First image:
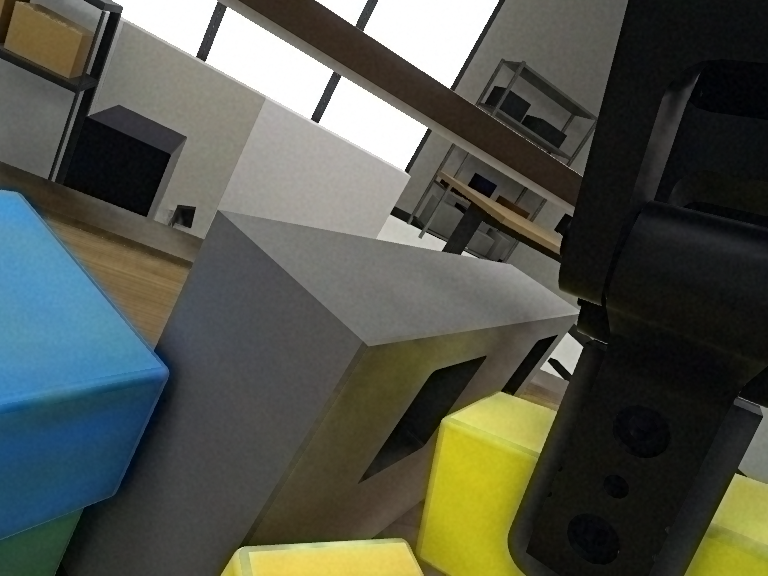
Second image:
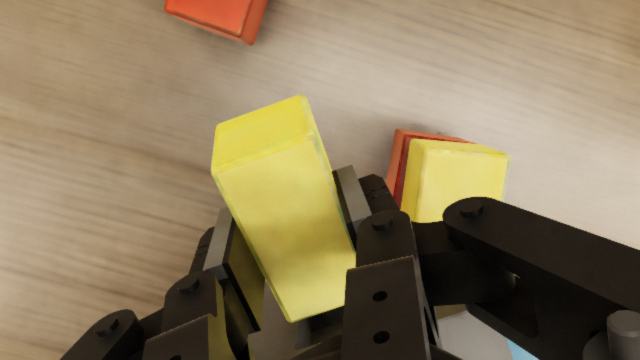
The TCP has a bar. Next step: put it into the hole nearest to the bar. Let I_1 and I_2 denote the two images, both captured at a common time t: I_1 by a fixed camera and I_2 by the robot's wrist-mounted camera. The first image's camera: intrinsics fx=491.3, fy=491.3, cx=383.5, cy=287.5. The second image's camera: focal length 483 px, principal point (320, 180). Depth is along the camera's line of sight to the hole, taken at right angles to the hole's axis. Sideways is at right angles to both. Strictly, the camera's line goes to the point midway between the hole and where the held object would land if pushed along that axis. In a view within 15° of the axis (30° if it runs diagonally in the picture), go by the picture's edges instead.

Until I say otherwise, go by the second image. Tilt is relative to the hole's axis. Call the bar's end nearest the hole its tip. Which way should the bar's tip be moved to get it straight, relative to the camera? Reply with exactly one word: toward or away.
toward
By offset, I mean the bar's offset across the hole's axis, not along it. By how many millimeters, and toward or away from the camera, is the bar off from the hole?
4.4 mm away from the camera.
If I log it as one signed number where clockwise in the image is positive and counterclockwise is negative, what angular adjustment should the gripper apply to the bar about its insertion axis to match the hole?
2°
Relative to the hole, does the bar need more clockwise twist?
Yes.
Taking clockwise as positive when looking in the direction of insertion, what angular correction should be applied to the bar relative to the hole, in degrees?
2°
